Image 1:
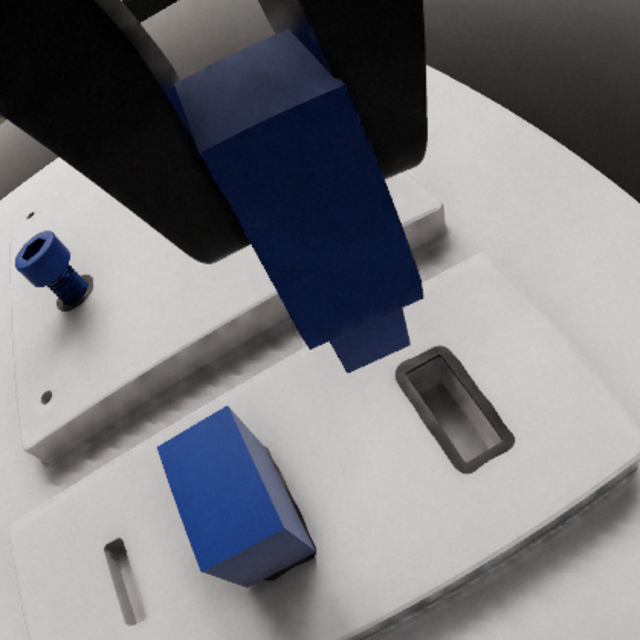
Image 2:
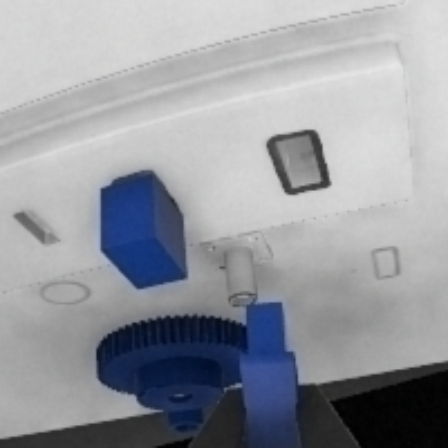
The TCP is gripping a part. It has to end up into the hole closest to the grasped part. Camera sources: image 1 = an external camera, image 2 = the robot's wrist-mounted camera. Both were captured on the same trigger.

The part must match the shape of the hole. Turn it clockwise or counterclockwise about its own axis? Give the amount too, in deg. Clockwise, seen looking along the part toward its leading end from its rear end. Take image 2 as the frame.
8 degrees counterclockwise
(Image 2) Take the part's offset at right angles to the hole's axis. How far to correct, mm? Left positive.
-11.5 mm
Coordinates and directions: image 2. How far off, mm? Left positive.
11.5 mm
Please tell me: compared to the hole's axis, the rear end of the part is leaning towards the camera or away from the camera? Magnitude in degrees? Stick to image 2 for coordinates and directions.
7 degrees away
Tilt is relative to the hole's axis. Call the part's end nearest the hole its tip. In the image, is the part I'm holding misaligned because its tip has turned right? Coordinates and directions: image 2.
Yes
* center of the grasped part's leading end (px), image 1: (343, 287)
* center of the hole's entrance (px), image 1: (452, 405)
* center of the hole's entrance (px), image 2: (300, 164)
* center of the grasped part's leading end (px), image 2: (267, 316)
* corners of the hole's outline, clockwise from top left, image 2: (274, 142), (309, 134), (323, 184), (292, 190)
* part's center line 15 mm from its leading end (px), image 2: (272, 392)
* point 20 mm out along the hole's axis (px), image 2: (313, 241)
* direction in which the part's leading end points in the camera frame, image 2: [-0.06, -0.98, 0.19]
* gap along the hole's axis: 35.9 mm
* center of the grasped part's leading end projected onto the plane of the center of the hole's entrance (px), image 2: (248, 169)
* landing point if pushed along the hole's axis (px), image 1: (387, 428)
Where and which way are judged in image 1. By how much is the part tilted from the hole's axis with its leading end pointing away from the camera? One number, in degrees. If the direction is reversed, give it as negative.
+8
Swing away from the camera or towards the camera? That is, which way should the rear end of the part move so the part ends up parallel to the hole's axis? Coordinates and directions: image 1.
away
